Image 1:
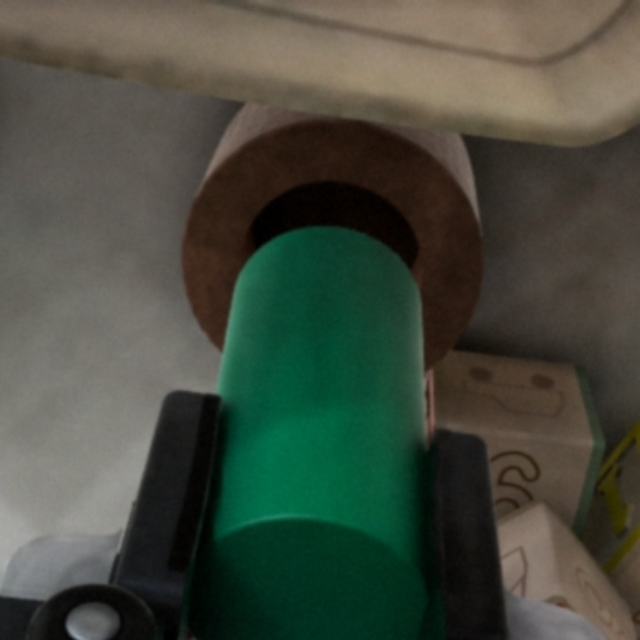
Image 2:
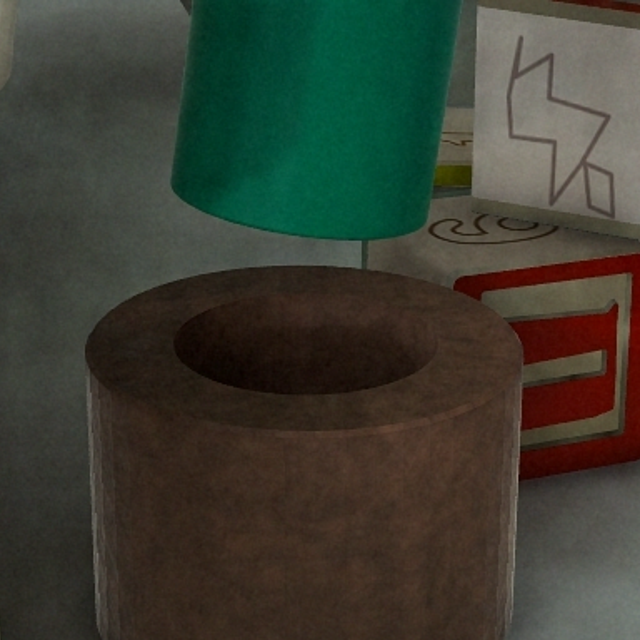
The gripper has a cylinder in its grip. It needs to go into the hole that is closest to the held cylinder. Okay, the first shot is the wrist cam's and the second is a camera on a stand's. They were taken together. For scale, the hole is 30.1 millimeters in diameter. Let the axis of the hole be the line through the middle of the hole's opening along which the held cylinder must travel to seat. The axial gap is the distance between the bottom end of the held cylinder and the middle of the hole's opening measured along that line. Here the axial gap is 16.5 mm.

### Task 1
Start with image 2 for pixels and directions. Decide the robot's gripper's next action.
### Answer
Tilt the cylinder's rear end 7° left and 5° to the near side, pivoting on its leading end. Move the cylinder 1 mm right. Then push it straight in.
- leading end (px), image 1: (326, 308)
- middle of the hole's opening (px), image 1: (331, 269)
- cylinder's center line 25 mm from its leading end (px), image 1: (318, 411)
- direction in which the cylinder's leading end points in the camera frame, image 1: [0.07, -0.61, 0.79]
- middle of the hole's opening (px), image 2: (306, 341)
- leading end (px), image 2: (299, 203)
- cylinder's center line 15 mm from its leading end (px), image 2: (317, 69)
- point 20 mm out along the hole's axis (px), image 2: (307, 172)
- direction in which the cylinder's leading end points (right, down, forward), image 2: [-0.17, 0.92, 0.34]
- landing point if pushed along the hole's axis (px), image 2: (299, 341)
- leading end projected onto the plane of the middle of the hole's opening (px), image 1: (332, 265)
